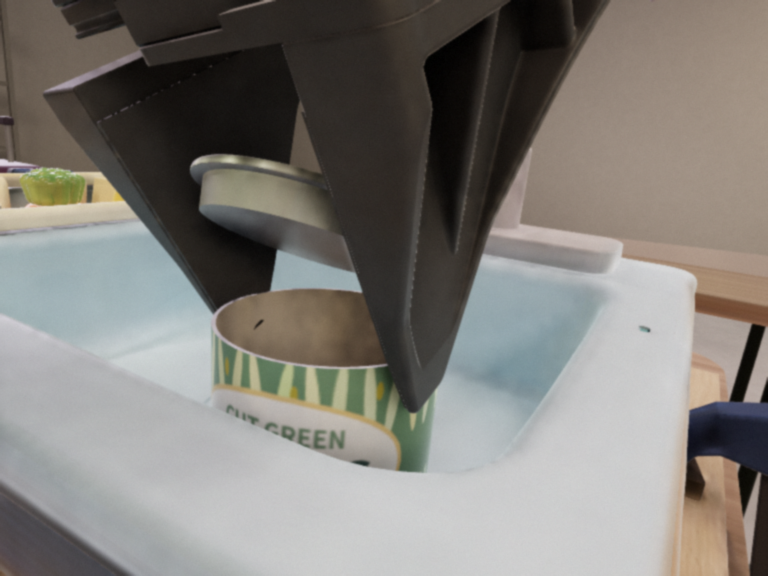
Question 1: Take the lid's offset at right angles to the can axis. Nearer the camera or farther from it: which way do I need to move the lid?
Farther from it.
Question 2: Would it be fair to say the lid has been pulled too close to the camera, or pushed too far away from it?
pulled
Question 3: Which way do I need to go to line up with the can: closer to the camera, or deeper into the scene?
Deeper into the scene.
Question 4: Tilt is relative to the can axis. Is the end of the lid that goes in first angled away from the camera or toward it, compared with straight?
toward
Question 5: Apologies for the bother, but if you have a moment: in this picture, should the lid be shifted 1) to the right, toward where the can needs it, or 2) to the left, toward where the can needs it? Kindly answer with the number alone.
1
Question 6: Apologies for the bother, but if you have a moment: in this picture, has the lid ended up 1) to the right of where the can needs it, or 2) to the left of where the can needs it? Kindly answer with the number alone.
2
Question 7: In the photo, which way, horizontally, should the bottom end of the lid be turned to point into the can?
Right
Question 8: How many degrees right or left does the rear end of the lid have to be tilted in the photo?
13° left.
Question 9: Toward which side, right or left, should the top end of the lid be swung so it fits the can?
left
